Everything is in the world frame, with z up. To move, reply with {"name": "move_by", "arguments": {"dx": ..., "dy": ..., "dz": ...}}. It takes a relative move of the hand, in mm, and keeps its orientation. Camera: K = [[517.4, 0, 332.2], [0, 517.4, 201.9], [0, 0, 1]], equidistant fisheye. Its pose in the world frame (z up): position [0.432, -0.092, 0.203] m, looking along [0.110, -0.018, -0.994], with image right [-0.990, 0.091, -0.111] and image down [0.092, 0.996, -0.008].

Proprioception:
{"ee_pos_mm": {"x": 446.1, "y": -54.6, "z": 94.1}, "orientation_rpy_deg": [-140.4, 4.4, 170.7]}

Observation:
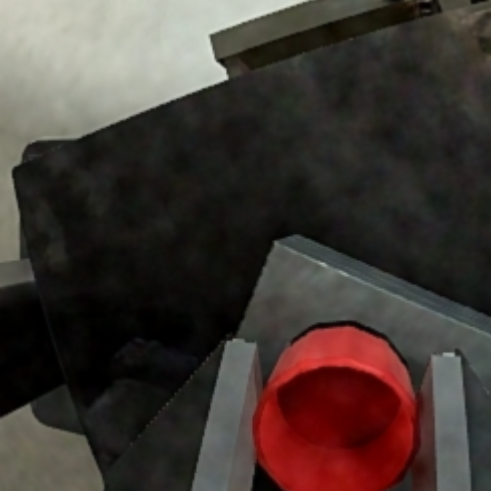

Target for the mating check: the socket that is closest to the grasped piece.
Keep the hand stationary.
{"name": "move_by", "arguments": {"dx": 0.0, "dy": 0.0, "dz": 0.0}}
